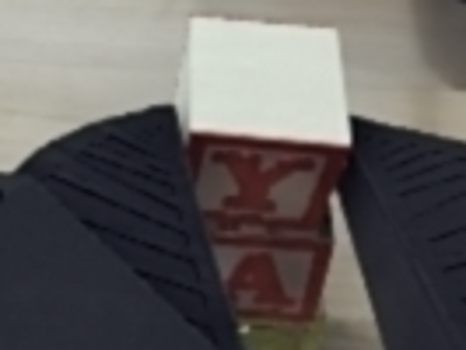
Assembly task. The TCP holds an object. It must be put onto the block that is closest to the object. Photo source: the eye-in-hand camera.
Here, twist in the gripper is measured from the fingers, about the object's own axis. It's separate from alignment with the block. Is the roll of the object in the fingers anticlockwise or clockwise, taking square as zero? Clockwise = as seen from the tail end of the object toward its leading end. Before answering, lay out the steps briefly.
Across its leading end, its midline runs from (171, 158) to (310, 171)
Square in the fingers, that would run from (171, 163) to (309, 167)
So it's rolled about 4° clockwise
Final answer: Clockwise
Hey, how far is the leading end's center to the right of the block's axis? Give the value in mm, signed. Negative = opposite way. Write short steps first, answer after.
Leading end at (240, 165), block at (258, 180)
Gap along the axis ≈ 3.1 mm
Pushed straight on, it lands at (239, 174)
Its miss has a component of 20.0 px to the left
Scale that way ≈ 4.83 px/mm
Offset = 20.0 / 4.83 = 4.1 mm
Final answer: -4.1
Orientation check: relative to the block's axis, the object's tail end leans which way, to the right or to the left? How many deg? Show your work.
Leading end at (240, 165)
20 mm back along its center line: (258, 106)
If it were straight, that would be at (251, 99)
The difference has a component of 8.3 px to the right
At about 5.19 px/mm, that's 8.3 / 5.19 = 1.6 mm
Its tail end leans asin(1.6 / 20) = 5° that way, so its leading end points to the left
Final answer: Right, 5°
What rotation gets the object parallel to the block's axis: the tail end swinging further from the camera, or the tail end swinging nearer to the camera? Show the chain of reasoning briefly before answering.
If it were straight, the object would be seen about 42° from end-on
It's seen about 37° from end-on
Its tail end leans 42 - 37 = 5° nearer to the camera, so its leading end points further from the camera
Final answer: Further
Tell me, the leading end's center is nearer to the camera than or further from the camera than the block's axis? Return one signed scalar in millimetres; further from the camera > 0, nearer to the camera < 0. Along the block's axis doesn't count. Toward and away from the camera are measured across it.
0.7
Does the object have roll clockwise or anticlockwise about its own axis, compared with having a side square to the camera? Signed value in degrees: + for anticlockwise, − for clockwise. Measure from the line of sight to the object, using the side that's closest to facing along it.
15
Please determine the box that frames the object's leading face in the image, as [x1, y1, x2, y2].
[170, 103, 315, 233]
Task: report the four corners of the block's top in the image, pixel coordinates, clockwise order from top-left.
(189, 124), (324, 132), (336, 244), (187, 233)
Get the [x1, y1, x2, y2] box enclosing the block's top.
[187, 124, 336, 244]
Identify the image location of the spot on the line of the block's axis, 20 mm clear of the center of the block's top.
(270, 115)
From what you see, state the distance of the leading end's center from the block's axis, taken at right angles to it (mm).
4.2 mm
